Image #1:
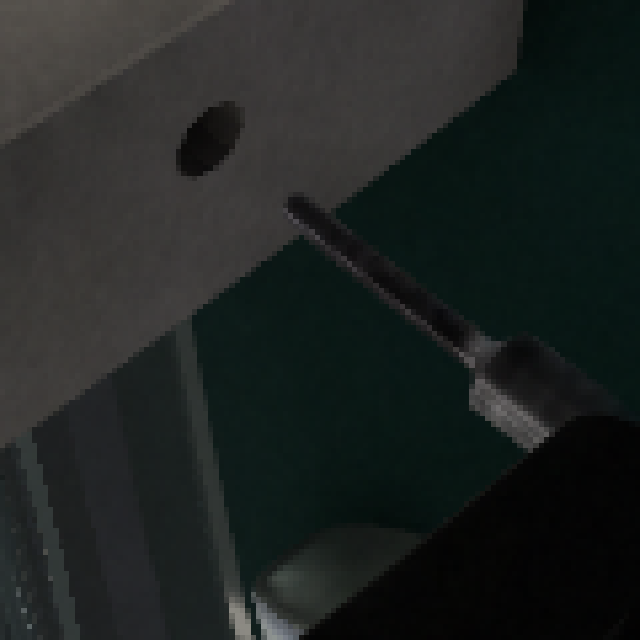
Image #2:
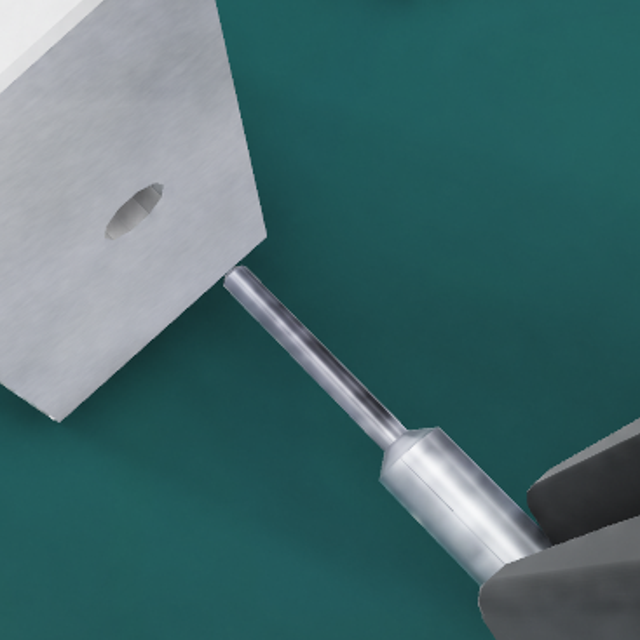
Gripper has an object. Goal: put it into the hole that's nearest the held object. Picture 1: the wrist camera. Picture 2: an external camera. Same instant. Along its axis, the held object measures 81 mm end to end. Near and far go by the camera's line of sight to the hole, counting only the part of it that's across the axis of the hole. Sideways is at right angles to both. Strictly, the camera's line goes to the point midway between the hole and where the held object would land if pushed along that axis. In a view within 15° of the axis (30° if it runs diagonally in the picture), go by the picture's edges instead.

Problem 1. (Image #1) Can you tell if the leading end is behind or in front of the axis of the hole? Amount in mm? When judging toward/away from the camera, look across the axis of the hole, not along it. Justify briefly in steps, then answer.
Image #1: leading end at x=288, y=202, hole at x=210, y=139
Image #2: leading end at x=230, y=272, hole at x=134, y=211
Let g be the gap along the axis, d the offset away from image #1's camera, and s the offset downward in image #1
s ≈ 0.0 mm
In image #1 it looks 6.7 mm out along the axis: 0.85 g + 0.53 d = 6.7
In image #2 it looks 2.1 mm across the axis (right is positive): -0.91 d - 0.41 s = 2.1
Solving: g = 9.3 mm, d = -2.3 mm
So: 2.3 mm in front

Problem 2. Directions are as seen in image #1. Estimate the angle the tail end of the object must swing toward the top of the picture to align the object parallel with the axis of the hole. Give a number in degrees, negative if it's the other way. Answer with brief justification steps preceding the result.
Leading end at x=288, y=202
20 mm back along its center line: x=513, y=379
If it were straight, that would be at x=515, y=377
The difference has a component of 3.0 px toward the bottom of the picture
At about 16.34 px/mm, that's 3.0 / 16.34 = 0.2 mm
Its tail end leans asin(0.2 / 20) = 1° that way, so its leading end points toward the top of the picture
So: +1

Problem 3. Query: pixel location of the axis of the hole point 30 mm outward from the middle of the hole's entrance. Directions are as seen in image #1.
x=532, y=388

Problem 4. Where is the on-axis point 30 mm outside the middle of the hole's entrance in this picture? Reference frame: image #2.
x=402, y=490

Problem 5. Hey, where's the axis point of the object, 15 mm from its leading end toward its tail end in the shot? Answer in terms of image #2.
x=368, y=413

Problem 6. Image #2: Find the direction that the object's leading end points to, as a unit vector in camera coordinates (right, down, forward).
[-0.62, -0.69, 0.36]

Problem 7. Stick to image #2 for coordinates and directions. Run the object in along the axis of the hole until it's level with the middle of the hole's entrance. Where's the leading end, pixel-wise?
x=150, y=190

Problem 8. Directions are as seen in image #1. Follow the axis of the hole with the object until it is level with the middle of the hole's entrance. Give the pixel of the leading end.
x=196, y=129

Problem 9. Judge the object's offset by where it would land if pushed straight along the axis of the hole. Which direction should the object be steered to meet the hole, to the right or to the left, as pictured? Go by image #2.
It should be steered to the left.

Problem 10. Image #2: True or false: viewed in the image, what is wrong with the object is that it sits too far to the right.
True
